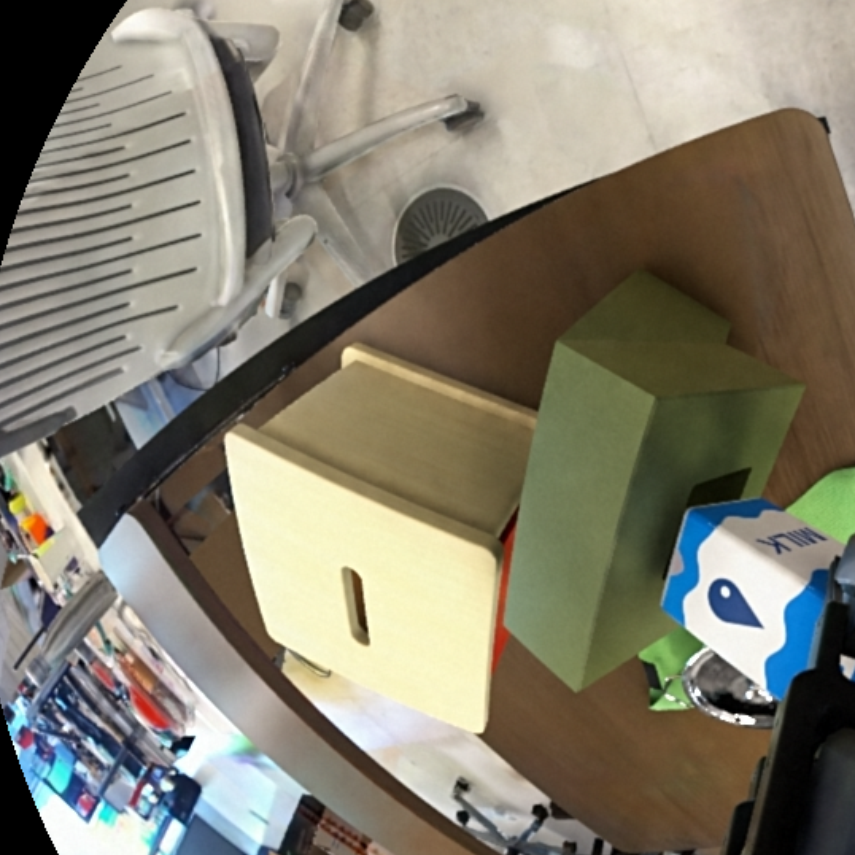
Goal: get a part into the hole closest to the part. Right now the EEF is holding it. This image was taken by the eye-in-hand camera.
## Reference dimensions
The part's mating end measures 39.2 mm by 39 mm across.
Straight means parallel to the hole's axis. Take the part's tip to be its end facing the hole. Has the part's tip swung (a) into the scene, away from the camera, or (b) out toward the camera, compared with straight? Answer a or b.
a

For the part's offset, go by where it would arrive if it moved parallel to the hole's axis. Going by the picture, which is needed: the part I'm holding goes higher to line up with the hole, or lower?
higher

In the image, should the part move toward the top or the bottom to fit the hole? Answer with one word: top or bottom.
top

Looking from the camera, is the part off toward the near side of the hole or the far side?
Near side

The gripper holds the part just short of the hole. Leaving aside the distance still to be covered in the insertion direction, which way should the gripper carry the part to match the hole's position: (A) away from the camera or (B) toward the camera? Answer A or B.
A
